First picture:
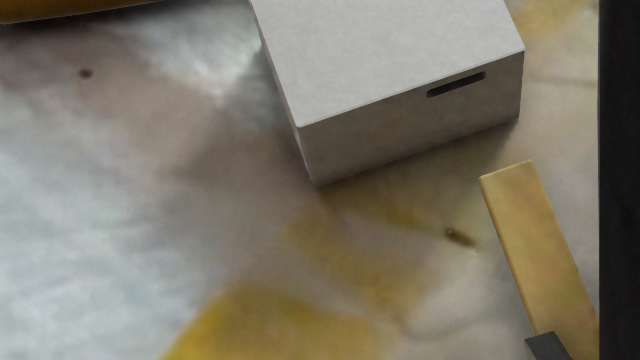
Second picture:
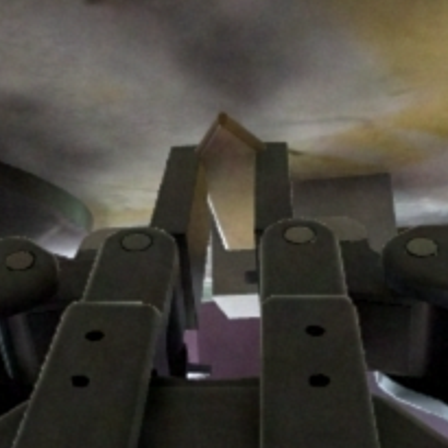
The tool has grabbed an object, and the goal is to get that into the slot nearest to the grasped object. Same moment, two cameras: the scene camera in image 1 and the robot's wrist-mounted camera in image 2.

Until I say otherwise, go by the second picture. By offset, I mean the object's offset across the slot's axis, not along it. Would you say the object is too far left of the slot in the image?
Yes
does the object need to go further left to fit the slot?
no
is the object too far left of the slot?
yes
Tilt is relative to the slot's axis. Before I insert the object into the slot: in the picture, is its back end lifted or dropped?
Lifted
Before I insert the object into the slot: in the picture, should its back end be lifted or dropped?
Dropped
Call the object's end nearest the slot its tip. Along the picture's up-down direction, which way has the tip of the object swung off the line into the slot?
Downward
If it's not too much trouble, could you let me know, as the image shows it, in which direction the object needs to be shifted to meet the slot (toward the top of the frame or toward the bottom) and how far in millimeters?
Toward the bottom of the frame, 5 mm
